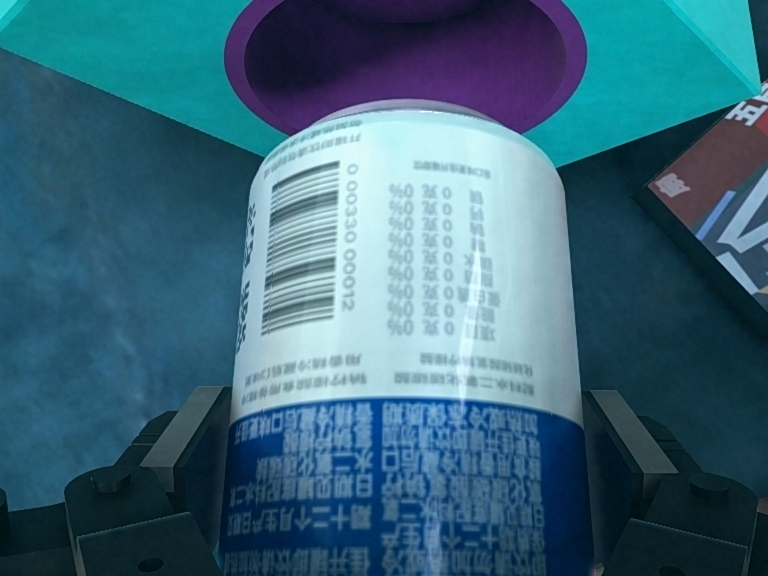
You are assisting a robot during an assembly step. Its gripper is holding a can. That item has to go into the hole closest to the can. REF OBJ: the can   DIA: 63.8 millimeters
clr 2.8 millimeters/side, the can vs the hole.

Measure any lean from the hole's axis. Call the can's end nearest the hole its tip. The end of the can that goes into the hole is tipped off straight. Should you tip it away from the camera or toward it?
toward
